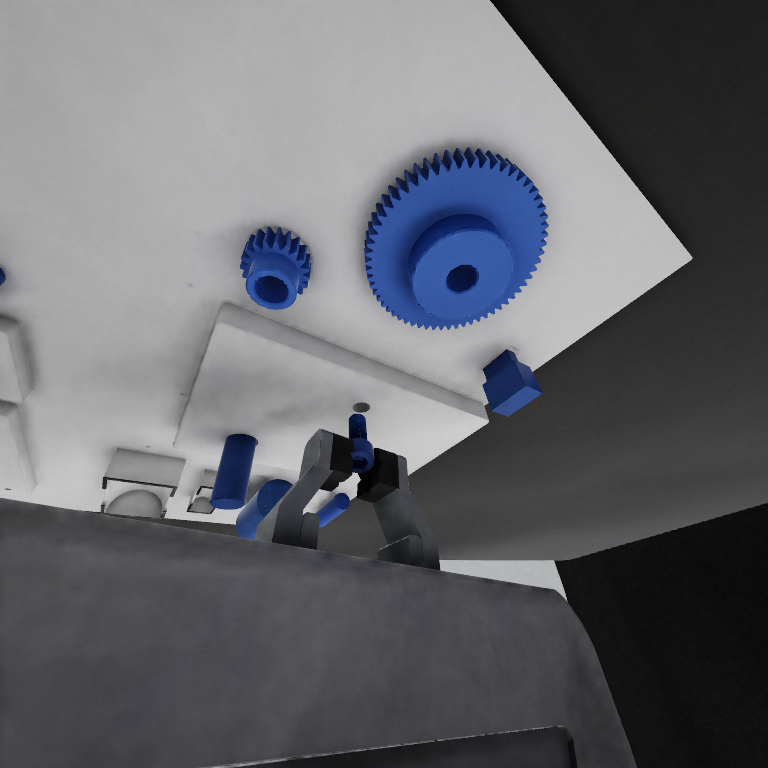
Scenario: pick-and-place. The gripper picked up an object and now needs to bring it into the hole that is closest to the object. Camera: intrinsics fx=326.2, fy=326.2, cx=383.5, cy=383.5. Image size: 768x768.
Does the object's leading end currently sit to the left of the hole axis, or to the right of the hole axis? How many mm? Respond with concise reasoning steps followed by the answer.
Leading end at (357, 419), hole at (361, 407)
Gap along the axis ≈ 10.7 mm
Pushed straight in, it lands at (356, 401)
Its miss has a component of 4.6 px to the left
Scale that way ≈ 1.96 px/mm
Offset = 4.6 / 1.96 = 2.3 mm
Answer: left, 2.3 mm
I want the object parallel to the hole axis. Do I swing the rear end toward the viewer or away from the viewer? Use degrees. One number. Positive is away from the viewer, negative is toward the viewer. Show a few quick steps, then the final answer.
Leading end at (357, 419)
20 mm back along its center line: (358, 448)
If it were straight, that would be at (358, 457)
The difference has a component of 6.8 px toward the viewer
At about 1.09 px/mm, that's 6.8 / 1.09 = 6.2 mm
Its rear end leans asin(6.2 / 20) = 18° that way, so its leading end points away from the viewer
Answer: 18
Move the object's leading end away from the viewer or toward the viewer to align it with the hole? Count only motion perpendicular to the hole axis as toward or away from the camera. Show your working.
Leading end at (357, 419), hole at (361, 407)
Gap along the axis ≈ 10.7 mm
Pushed straight in, it lands at (356, 401)
Its miss has a component of 6.1 px toward the viewer
Scale that way ≈ 1.15 px/mm
Offset = 6.1 / 1.15 = 5.3 mm
Answer: away
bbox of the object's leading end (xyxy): [348, 412, 365, 426]
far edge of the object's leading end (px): (357, 426)
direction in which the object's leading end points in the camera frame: [-0.09, -0.53, 0.84]
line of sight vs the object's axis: 38 degrees
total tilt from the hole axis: 18 degrees
